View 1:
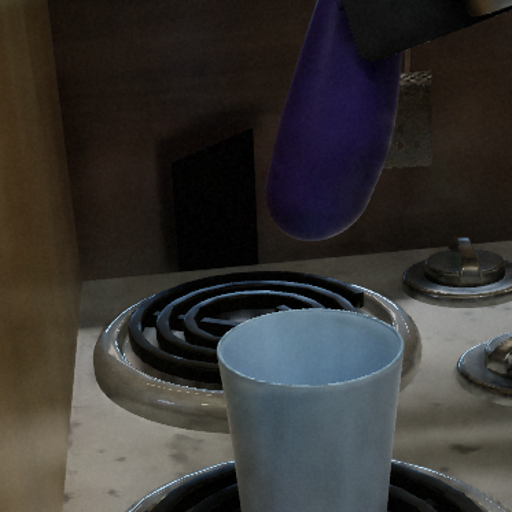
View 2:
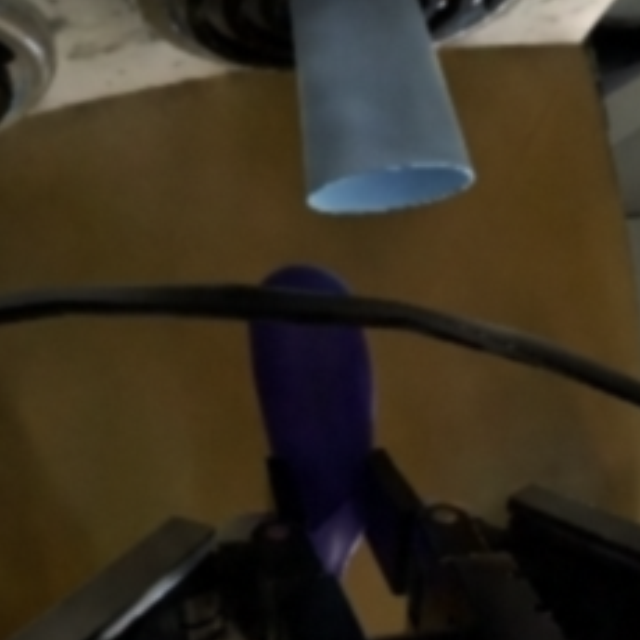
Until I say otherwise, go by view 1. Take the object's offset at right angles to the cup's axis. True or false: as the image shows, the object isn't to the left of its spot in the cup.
False
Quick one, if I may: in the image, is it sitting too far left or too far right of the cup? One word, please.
left
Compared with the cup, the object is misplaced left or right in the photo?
Left
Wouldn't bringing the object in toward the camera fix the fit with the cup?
Yes
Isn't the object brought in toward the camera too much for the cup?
No
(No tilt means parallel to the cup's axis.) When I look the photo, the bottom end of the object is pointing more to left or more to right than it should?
left
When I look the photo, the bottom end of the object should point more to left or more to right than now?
right
